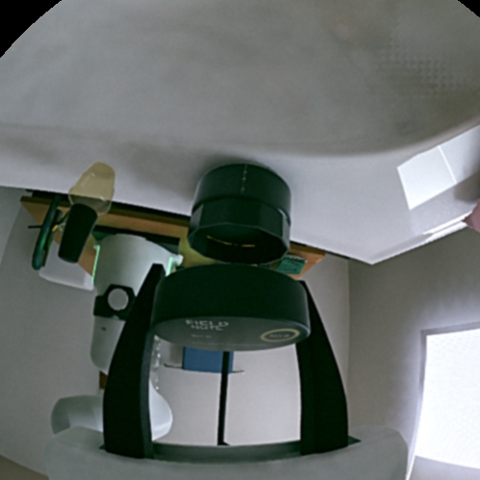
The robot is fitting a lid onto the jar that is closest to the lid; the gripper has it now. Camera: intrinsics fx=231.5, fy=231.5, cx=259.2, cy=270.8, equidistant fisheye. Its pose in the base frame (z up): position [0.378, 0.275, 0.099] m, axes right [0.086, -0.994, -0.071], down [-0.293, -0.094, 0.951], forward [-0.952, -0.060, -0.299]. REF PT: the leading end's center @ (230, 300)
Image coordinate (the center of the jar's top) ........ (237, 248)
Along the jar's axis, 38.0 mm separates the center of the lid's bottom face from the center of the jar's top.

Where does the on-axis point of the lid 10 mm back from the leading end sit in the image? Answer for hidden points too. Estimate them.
(230, 319)
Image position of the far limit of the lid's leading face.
(229, 321)
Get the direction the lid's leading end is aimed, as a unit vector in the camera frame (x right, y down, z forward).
[-0.03, -0.88, 0.48]
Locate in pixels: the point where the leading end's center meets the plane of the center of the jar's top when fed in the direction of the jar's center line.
(238, 230)
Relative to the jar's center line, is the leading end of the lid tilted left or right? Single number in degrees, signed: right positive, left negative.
-4
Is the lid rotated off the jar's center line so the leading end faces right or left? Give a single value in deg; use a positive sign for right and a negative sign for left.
-4
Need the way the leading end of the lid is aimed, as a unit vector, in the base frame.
[-0.21, 0.08, -0.98]
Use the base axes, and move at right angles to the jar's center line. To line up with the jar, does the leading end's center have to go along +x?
No
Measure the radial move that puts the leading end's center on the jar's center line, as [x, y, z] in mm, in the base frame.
[-25.3, 0.8, 0.0]
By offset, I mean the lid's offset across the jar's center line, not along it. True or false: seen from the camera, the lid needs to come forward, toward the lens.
False
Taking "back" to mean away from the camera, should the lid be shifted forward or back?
back
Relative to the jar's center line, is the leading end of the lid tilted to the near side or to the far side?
Far side
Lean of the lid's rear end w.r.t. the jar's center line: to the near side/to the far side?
Near side
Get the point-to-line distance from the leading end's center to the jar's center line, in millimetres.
25.3
